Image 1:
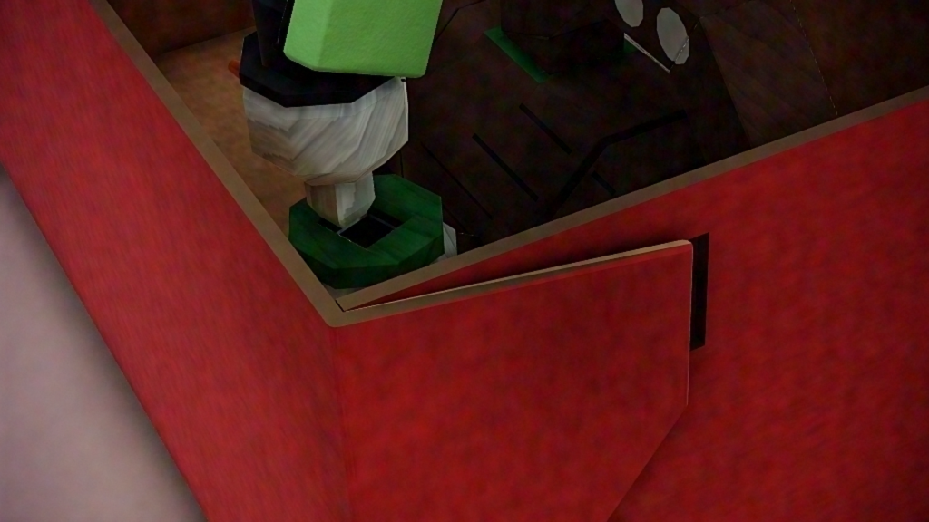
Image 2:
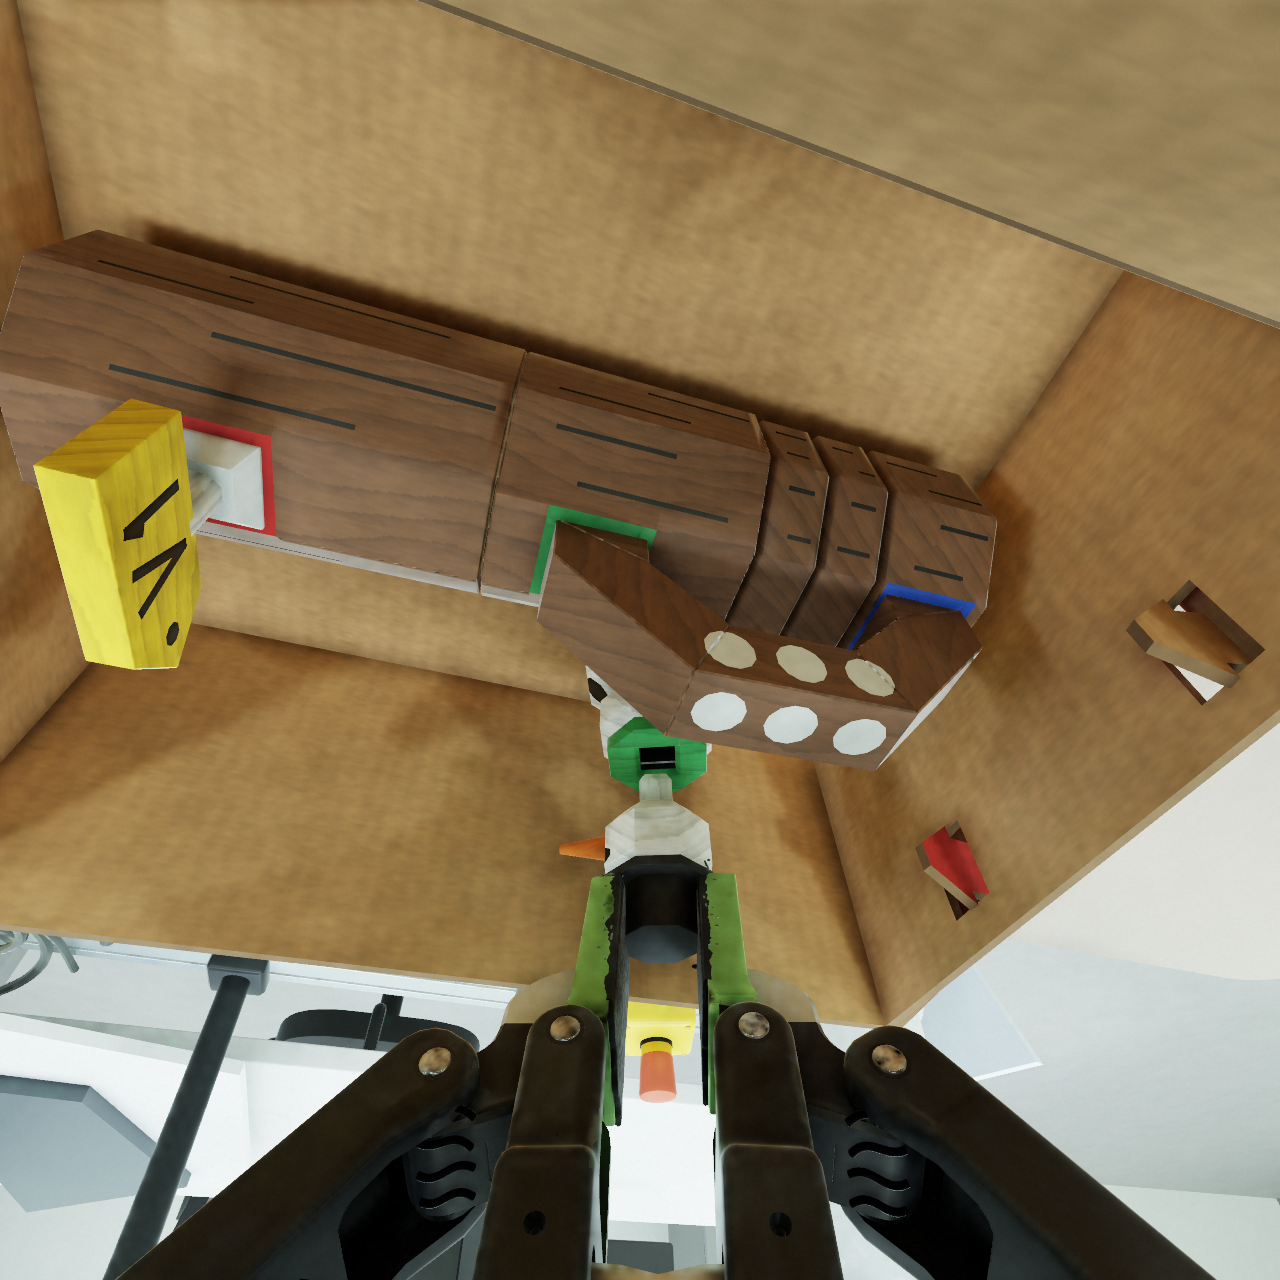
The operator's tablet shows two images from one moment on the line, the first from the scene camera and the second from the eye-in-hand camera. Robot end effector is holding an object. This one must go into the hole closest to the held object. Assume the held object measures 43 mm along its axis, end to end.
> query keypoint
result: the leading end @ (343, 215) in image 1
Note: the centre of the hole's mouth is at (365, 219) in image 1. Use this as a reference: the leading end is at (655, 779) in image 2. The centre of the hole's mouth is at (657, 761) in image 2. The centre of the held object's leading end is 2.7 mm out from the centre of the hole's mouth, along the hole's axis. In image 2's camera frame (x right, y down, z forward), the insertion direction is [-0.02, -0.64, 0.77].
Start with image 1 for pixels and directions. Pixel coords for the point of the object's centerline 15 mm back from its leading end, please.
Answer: (332, 138)

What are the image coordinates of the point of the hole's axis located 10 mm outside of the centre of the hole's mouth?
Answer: (359, 169)

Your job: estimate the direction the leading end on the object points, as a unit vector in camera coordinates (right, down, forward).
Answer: [0.07, 0.78, 0.62]

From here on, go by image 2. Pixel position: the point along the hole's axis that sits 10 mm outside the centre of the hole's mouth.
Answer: (659, 793)

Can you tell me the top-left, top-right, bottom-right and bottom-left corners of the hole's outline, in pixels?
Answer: (636, 749), (677, 747), (678, 773), (638, 775)

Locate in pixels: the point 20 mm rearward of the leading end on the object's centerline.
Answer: (657, 848)

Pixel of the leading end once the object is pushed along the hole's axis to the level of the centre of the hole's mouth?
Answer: (655, 771)

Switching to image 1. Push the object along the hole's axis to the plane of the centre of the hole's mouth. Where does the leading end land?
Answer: (344, 228)

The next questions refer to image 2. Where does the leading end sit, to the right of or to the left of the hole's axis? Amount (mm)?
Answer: 1 mm left

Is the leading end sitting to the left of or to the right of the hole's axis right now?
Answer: Left

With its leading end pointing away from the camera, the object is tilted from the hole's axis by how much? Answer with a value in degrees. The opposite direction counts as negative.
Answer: -1

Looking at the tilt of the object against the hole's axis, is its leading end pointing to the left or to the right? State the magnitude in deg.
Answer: 0°

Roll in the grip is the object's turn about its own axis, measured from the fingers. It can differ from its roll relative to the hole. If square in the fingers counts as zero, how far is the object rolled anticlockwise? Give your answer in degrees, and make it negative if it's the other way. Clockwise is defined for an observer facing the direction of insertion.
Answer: 0

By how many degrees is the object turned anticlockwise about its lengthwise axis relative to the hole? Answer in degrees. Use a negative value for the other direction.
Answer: -1

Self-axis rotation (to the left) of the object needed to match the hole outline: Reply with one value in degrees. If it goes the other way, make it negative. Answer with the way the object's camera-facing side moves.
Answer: 1

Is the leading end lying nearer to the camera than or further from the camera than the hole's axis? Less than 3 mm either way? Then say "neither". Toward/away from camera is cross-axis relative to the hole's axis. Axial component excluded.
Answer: Further

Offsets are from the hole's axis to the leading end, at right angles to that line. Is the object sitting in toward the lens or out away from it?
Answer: out

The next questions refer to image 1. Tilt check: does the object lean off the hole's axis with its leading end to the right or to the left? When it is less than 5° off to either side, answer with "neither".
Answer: neither
